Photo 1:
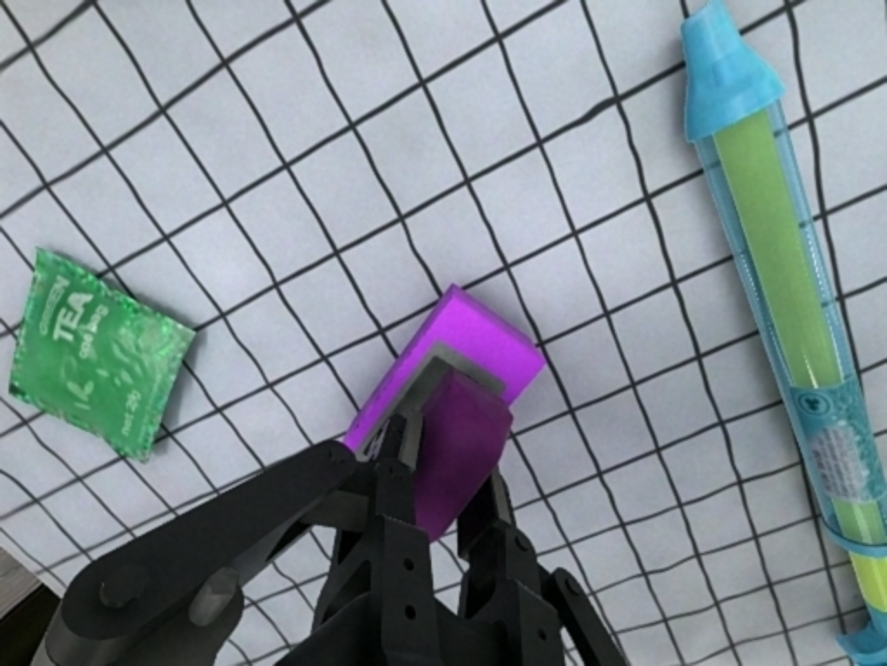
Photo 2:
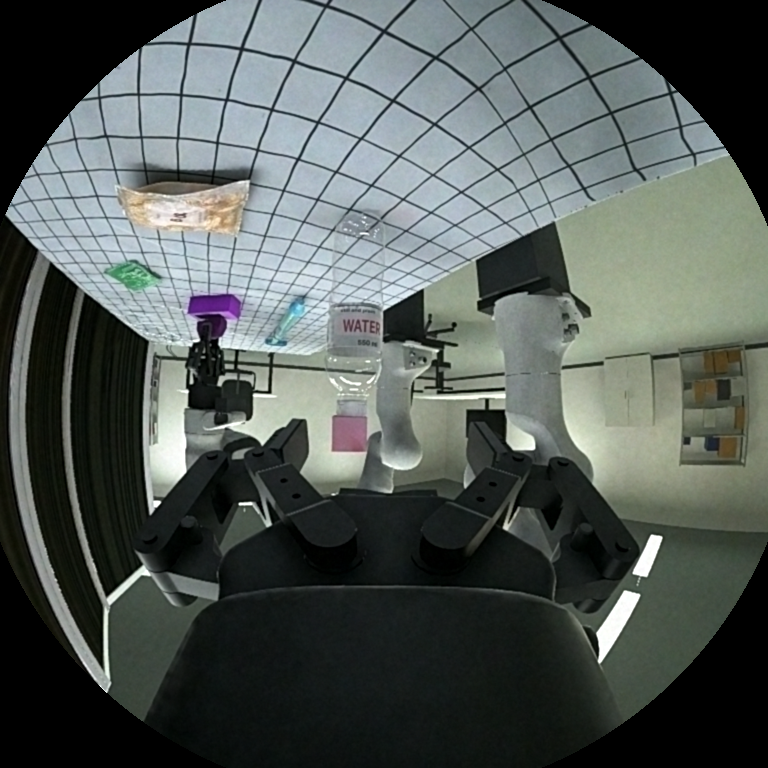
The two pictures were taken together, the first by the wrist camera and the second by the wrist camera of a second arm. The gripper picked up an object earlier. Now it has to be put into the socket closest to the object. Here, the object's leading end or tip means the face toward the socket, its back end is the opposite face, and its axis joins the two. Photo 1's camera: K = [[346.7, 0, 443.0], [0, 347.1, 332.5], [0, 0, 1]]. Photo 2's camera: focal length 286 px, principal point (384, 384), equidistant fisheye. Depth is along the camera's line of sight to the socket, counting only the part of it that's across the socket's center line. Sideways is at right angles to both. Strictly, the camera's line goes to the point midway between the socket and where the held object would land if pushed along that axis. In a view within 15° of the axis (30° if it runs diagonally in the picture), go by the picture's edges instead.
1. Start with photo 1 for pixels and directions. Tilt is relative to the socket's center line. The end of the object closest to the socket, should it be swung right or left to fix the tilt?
It should be swung right.
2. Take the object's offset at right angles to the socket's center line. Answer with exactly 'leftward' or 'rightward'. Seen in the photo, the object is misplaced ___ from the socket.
rightward
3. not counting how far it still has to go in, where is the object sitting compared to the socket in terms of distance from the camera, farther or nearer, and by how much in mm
farther, 1.5 mm
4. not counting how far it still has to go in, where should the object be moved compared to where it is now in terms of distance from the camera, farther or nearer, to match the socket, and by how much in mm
nearer, 1.5 mm
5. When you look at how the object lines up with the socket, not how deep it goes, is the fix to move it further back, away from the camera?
No
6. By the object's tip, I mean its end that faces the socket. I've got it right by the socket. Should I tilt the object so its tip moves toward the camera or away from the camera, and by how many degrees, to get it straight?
Tip toward the camera, 6°
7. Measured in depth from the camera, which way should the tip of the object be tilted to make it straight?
Toward the camera
